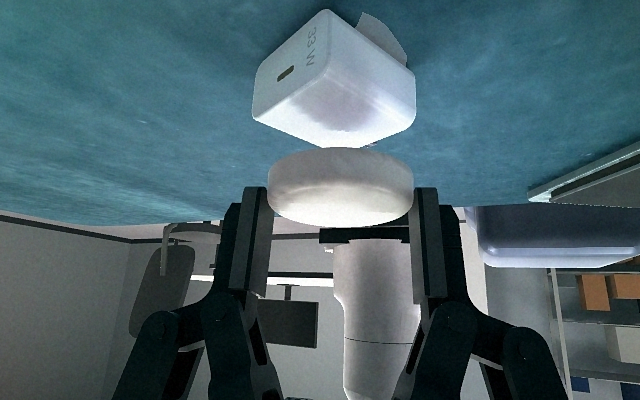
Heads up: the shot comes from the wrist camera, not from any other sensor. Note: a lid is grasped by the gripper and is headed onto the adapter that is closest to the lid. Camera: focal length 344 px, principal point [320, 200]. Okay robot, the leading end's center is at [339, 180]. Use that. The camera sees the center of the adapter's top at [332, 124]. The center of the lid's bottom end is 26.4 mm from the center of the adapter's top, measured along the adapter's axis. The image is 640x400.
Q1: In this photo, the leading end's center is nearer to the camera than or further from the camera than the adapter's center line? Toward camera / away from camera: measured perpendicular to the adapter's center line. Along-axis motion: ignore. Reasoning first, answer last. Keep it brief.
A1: Leading end at [339, 180], adapter at [332, 124]
Gap along the axis ≈ 26.4 mm
Pushed straight on, it lands at [341, 119]
Its miss has a component of 6.1 px nearer to the camera
Scale that way ≈ 1.17 px/mm
Offset = 6.1 / 1.17 = 5.2 mm
Final answer: Nearer
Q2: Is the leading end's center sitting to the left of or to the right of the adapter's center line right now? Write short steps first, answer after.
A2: Leading end at [339, 180], adapter at [332, 124]
Gap along the axis ≈ 26.4 mm
Pushed straight on, it lands at [341, 119]
Its miss has a component of 9.4 px to the right
Scale that way ≈ 2.4 px/mm
Offset = 9.4 / 2.4 = 3.9 mm
Final answer: Right
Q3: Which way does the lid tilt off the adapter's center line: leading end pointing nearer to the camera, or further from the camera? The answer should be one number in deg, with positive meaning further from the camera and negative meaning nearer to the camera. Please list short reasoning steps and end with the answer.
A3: If it were straight, the lid would be seen about 71° from end-on
It's seen about 67° from end-on
Its tail end leans 71 - 67 = 4° nearer to the camera, so its leading end points further from the camera
Final answer: 4
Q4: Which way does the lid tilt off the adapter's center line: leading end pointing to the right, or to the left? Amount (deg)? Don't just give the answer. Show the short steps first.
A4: Leading end at [339, 180]
10 mm back along its center line: [339, 204]
If it were straight, that would be at [338, 204]
The difference has a component of 0.3 px to the right
At about 2.63 px/mm, that's 0.3 / 2.63 = 0.1 mm
Its tail end leans asin(0.1 / 10) = 1° that way, so its leading end points to the left
Final answer: Left, 1°
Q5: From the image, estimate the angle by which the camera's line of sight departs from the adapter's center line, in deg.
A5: 62°
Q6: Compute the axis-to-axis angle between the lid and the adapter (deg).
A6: 4°
